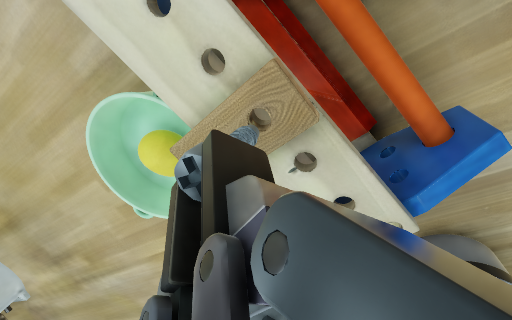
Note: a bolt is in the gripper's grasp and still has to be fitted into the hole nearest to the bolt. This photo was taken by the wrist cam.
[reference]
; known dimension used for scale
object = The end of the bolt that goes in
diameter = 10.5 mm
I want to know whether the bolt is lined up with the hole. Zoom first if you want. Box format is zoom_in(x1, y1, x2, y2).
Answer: zoom_in(200, 90, 300, 190)
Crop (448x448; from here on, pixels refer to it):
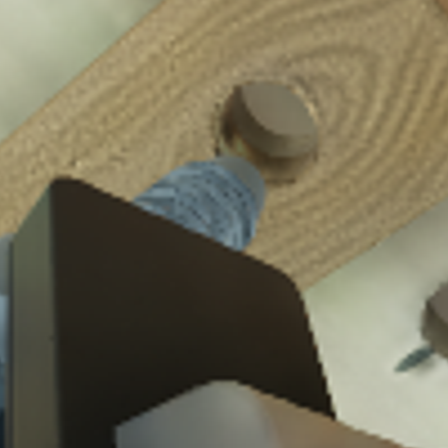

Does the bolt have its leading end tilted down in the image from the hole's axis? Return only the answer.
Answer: yes

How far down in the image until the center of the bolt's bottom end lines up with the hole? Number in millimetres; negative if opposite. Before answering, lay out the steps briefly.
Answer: Leading end at (232, 189), hole at (264, 135)
Gap along the axis ≈ 17.4 mm
Pushed straight in, it lands at (265, 136)
Its miss has a component of 0.5 px down in the image
Scale that way ≈ 7.65 px/mm
Offset = 0.5 / 7.65 = 0.1 mm
Final answer: -0.1

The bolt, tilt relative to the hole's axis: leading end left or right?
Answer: right

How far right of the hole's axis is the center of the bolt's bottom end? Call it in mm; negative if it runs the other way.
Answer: 0.2

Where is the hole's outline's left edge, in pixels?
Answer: (212, 131)

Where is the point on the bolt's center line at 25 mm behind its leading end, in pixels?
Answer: (142, 267)

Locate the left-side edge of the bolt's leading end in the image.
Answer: (196, 185)

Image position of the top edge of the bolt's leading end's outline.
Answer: (233, 153)

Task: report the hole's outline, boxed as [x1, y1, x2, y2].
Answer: [212, 83, 317, 184]

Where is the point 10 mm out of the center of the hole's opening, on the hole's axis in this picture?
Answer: (246, 164)

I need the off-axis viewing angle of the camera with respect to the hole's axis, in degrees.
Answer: 24

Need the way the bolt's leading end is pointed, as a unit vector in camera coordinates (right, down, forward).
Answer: [0.32, -0.38, 0.87]

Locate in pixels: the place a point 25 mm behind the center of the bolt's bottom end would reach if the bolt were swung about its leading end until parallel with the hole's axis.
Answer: (167, 293)
